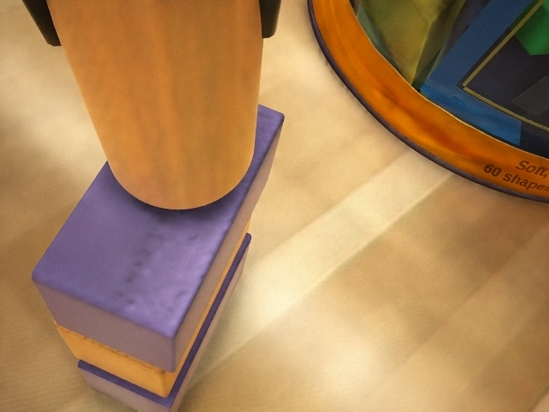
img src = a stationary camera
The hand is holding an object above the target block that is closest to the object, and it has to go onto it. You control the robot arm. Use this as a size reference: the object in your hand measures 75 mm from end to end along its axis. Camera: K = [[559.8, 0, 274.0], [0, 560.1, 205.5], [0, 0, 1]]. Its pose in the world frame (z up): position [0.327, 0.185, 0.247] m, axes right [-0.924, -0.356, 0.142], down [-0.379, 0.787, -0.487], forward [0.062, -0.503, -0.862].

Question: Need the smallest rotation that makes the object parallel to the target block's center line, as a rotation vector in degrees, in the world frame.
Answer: [6, -2, 0]
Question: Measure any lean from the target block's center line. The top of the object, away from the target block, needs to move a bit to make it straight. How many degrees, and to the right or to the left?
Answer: 4° to the right
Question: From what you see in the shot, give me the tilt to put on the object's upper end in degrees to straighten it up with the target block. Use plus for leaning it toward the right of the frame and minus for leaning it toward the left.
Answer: 4°
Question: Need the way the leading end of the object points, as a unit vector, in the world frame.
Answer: [-0.03, -0.11, -0.99]
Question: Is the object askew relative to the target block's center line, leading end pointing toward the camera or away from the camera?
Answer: away
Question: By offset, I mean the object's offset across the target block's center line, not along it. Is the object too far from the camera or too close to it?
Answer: Too far from the camera, by 6 mm.
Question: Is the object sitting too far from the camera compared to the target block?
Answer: Yes
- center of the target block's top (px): (172, 184)
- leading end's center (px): (181, 142)
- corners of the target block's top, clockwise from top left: (169, 65), (286, 112), (176, 338), (26, 274)
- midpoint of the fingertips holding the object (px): (158, 20)
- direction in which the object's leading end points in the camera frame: [-0.08, 0.41, 0.91]
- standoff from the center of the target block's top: 11 mm
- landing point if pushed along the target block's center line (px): (181, 167)
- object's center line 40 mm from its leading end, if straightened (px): (181, 25)
